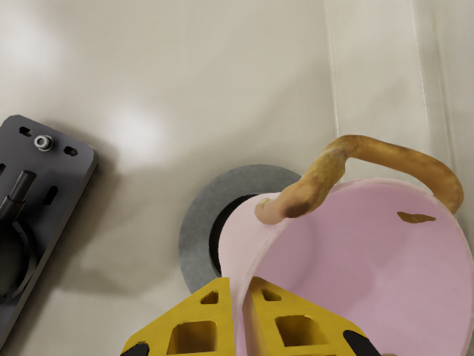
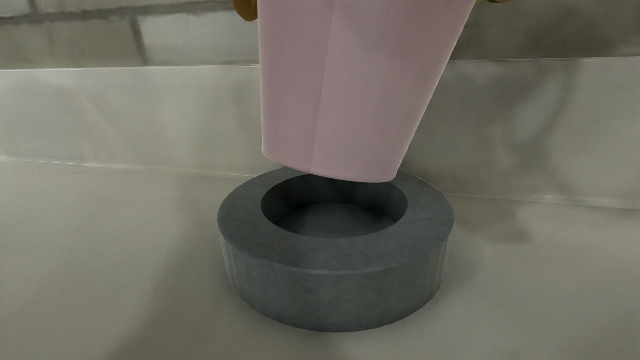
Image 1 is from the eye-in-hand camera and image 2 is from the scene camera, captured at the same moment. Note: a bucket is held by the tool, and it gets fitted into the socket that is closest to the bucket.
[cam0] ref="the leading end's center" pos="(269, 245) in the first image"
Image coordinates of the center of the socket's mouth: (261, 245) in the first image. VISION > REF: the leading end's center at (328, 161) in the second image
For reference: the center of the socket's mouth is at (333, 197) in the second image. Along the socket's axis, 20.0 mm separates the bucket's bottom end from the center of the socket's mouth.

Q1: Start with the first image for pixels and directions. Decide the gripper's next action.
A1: Swing the bucket's rear end 10.7° left and 9.5° up in the image, pivoting on its leading end. Move the bucket 2 mm left and 3 mm down in the image. Then push it straight in.
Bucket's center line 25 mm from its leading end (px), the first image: (286, 258)
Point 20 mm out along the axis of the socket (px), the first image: (267, 249)
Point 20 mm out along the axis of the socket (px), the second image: (332, 162)
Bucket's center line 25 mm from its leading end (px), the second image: (338, 113)
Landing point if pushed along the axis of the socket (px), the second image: (329, 195)
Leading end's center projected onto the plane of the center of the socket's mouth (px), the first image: (263, 241)
